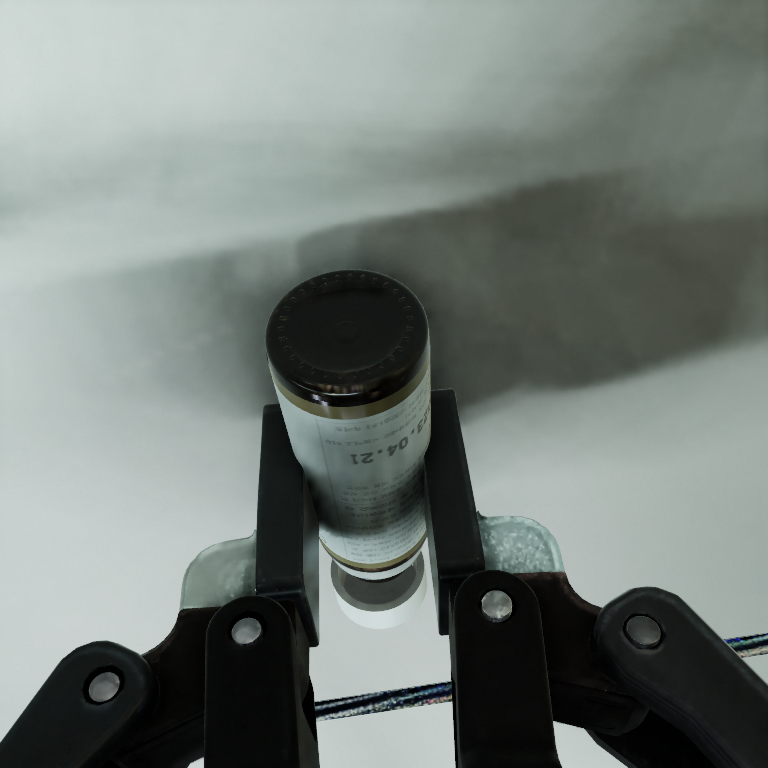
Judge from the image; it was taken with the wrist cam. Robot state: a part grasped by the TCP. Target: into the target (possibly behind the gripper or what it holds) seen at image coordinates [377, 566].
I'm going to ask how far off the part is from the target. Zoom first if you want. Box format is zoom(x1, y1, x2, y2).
zoom(280, 350, 560, 630)
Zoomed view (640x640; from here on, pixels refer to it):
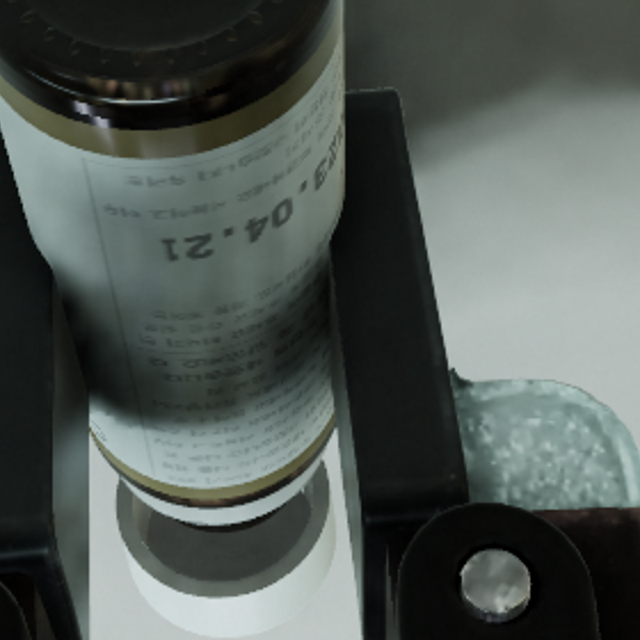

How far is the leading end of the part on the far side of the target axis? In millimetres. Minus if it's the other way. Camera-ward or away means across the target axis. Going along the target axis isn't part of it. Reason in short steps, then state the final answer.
Leading end at x=222, y=453, target at x=222, y=495
Gap along the axis ≈ 5.5 mm
Pushed straight in, it lands at x=228, y=480
Its miss has a component of 13.3 px further from the camera
Scale that way ≈ 9.12 px/mm
Offset = 13.3 / 9.12 = 1.5 mm
So: 1.5

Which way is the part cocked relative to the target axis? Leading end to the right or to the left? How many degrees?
2 degrees left

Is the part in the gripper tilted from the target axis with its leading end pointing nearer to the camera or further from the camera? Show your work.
Leading end at x=222, y=453
50 mm back along its center line: x=182, y=172
If it were straight, that would be at x=155, y=134
The difference has a component of 41.6 px nearer to the camera
At about 10.41 px/mm, that's 41.6 / 10.41 = 4.0 mm
Its tail end leans asin(4.0 / 50) = 5° that way, so its leading end points further from the camera
So: further

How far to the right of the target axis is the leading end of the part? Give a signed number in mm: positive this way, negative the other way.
0.9

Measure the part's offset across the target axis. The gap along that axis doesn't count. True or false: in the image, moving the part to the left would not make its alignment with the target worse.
True

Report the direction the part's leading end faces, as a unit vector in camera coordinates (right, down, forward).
[0.05, 0.59, 0.80]

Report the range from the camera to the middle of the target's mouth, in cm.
17.7 cm
